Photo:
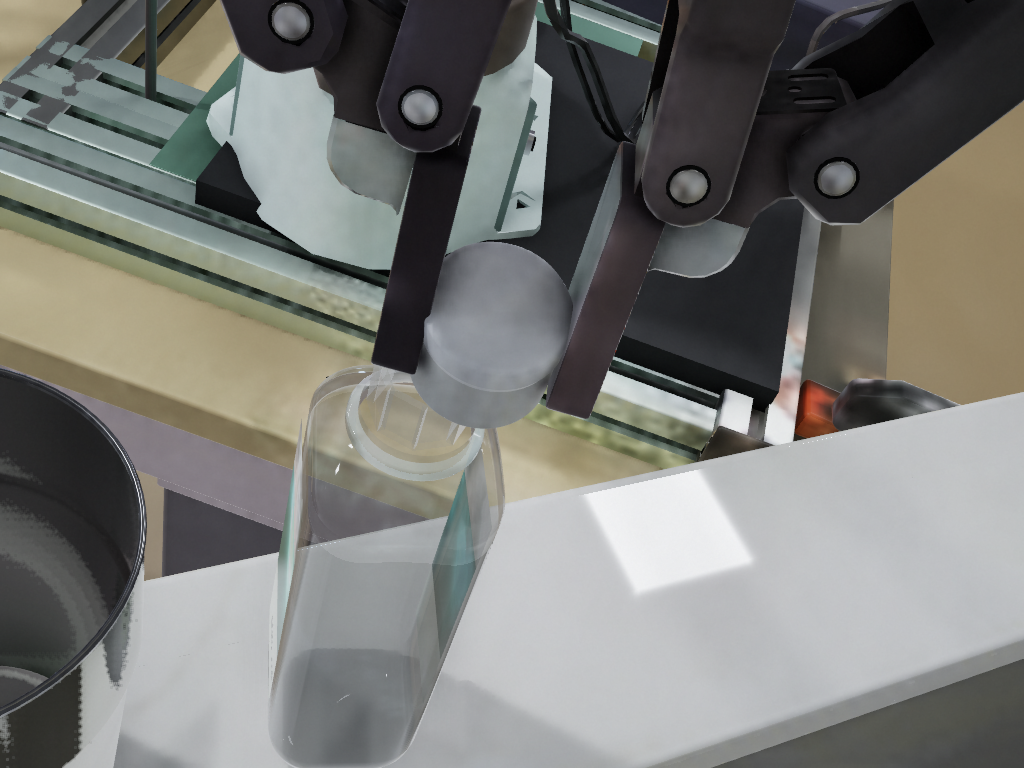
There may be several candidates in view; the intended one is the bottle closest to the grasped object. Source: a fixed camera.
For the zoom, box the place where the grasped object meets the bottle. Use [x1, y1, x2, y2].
[300, 180, 610, 490]
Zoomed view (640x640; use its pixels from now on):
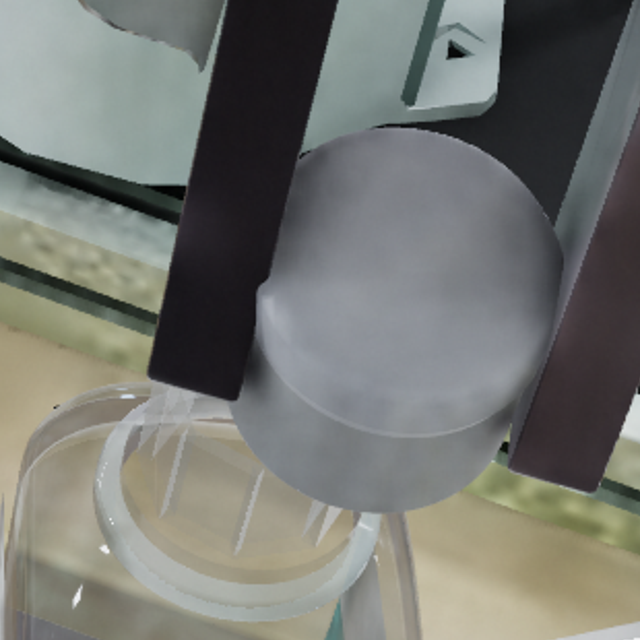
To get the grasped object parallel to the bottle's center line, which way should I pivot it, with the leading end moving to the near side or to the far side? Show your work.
If it were straight, the grasped object would be seen about 44° from end-on
It's seen about 29° from end-on
Its tail end leans 44 - 29 = 15° to the near side, so its leading end points to the far side
So: near side
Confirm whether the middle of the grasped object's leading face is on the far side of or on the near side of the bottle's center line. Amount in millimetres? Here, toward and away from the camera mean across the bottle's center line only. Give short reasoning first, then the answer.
Leading end at [368, 382], bottle at [268, 391]
Gap along the axis ≈ 4.9 mm
Pushed straight on, it lands at [355, 422]
Its miss has a component of 4.6 px to the near side
Scale that way ≈ 9.1 px/mm
Offset = 4.6 / 9.1 = 0.5 mm
So: near side, 0.5 mm
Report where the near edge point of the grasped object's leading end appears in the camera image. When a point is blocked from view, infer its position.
[331, 508]
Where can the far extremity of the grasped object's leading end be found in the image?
[403, 262]
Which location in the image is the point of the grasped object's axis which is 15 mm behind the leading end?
[403, 287]
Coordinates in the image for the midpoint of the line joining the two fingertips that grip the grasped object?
[376, 363]
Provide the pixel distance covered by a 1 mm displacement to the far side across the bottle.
9.1
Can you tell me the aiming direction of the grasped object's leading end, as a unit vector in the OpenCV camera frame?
[-0.19, 0.45, 0.87]
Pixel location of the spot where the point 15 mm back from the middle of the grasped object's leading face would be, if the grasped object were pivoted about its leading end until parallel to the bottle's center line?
[412, 248]
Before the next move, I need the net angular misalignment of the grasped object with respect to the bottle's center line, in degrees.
15 deg
